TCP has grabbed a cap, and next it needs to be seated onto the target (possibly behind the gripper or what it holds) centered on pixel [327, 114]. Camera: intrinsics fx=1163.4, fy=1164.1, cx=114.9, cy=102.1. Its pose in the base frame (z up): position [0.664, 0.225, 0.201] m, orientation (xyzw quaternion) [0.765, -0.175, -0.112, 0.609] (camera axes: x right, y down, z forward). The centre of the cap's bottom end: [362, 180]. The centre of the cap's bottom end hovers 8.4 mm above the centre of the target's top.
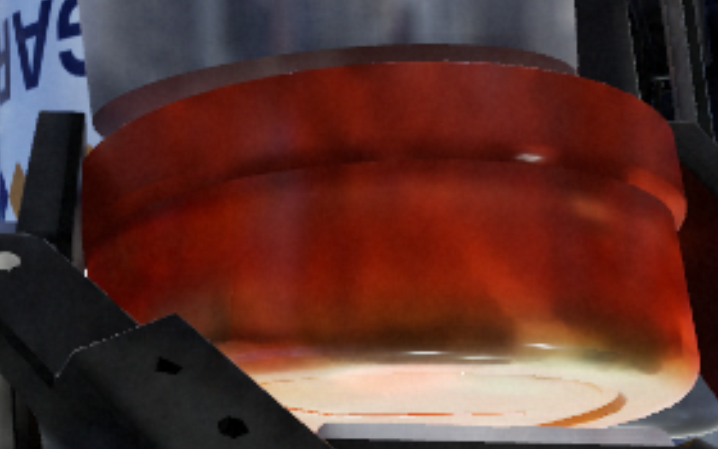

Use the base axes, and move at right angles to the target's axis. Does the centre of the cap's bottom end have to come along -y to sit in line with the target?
No
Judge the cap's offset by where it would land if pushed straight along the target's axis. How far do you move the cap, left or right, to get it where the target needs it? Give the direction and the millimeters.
3.7 mm left
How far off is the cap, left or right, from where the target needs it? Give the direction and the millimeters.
3.7 mm right
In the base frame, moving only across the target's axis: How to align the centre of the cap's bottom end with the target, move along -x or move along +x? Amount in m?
-x, 0.0028 m
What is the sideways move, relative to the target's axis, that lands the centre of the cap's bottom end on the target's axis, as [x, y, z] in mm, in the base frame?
[-2.8, 5.1, 0.0]
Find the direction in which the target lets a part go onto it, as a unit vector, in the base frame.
[0.00, 0.00, -1.00]
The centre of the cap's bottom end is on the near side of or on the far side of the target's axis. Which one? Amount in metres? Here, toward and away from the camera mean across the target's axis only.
Far side, 0.0044 m
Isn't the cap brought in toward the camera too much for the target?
No
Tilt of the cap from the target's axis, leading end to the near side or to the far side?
Far side
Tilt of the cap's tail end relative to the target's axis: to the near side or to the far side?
Near side
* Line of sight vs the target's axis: 77.8°
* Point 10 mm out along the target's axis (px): [333, 189]
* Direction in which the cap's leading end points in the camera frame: [0.00, -0.91, 0.41]
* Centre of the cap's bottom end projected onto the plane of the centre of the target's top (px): [356, 118]
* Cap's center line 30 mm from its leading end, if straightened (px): [383, 412]
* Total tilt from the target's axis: 10.9°
